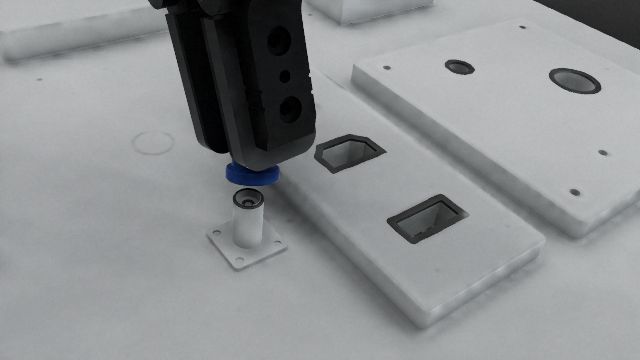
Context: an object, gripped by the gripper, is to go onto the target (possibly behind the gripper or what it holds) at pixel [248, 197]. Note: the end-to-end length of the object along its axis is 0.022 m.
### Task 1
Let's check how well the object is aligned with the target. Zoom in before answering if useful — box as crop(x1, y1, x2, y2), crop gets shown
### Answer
crop(190, 120, 290, 220)
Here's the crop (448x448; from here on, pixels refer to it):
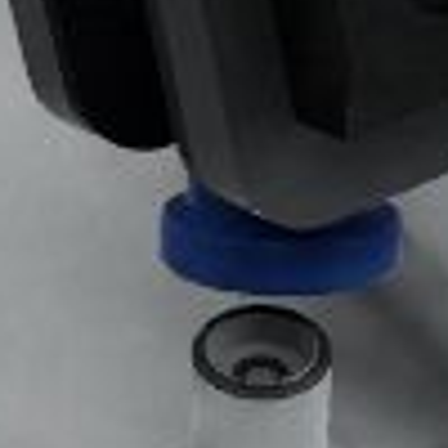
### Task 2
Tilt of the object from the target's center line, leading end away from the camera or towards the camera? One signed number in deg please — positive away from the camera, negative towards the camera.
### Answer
-23
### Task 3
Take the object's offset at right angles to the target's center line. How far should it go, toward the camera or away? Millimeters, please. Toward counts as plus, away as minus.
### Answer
+3.0 mm
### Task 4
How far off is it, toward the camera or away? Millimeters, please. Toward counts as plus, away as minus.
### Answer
-3.0 mm
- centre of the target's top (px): x=262, y=346
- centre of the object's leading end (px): x=280, y=263
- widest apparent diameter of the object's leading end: 243 px
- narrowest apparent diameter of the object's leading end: 69 px
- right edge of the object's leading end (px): x=402, y=266
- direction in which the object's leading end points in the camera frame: [-0.05, 0.96, 0.28]
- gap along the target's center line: 4.1 mm
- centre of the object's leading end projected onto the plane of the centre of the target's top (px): x=278, y=315
